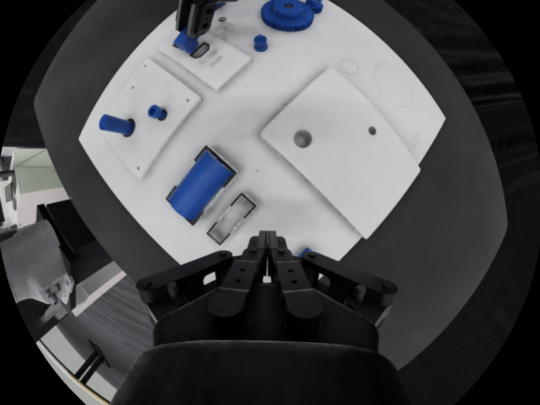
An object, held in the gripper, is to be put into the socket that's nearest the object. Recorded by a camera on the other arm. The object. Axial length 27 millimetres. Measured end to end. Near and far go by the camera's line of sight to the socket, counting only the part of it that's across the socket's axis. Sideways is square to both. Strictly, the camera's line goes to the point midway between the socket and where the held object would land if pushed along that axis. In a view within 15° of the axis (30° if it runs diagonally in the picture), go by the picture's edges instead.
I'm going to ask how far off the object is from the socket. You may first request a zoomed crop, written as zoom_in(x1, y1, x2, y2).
zoom_in(130, 10, 230, 110)
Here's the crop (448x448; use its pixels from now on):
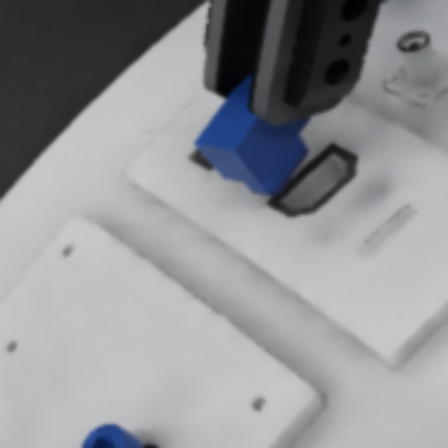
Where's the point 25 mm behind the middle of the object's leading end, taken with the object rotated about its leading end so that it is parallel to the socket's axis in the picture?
(244, 111)
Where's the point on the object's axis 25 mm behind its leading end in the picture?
(242, 114)
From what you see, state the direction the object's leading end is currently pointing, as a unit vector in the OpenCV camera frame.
[0.01, -0.20, 0.98]
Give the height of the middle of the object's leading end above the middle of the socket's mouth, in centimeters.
0.80 cm
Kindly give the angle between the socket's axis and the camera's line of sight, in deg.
42 degrees
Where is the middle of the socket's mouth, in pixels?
(316, 182)
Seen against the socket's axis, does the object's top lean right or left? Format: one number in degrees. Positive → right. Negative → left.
-2
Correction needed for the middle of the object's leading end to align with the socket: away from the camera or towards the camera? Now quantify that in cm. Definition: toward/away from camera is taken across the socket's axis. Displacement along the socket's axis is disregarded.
towards, 0.35 cm
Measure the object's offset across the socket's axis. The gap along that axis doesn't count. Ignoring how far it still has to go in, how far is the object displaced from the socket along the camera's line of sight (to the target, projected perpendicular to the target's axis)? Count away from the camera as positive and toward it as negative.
+3.5 mm
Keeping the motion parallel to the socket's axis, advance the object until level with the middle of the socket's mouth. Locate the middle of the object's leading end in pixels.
(293, 185)
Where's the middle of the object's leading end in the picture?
(282, 168)
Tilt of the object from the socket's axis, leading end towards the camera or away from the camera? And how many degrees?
away, 2 degrees
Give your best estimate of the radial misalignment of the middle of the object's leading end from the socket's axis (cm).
0.61 cm
